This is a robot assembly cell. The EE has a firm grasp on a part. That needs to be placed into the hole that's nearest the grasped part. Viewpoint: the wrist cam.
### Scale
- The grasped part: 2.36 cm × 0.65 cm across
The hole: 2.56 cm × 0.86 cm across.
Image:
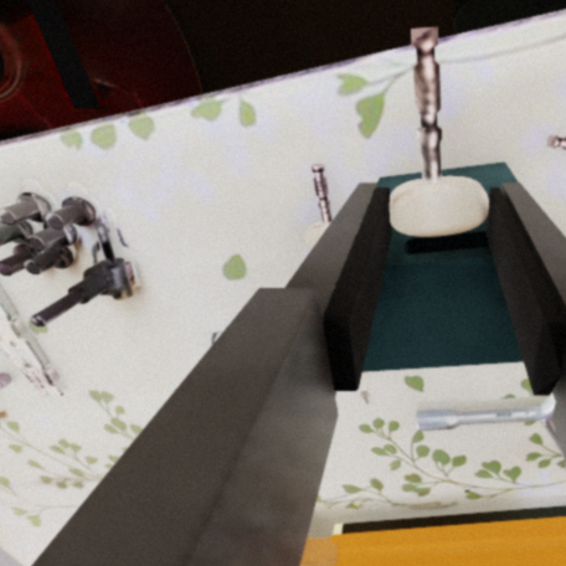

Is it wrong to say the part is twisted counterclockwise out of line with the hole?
No
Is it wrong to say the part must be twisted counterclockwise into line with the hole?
Yes
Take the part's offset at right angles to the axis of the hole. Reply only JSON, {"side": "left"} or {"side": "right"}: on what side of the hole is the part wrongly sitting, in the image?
{"side": "left"}
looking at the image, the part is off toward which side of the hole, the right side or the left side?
the left side
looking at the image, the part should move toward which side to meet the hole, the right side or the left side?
the right side
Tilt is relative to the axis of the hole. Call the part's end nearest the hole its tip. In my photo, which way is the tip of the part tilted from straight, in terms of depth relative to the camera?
Away from the camera
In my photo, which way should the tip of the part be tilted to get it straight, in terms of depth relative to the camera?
Toward the camera
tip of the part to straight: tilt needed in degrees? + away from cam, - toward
-5°
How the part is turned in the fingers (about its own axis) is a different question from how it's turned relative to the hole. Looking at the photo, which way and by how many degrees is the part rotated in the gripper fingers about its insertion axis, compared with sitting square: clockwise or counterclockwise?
counterclockwise, 6°
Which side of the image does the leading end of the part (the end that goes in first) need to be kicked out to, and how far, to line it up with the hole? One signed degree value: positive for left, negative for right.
-4°
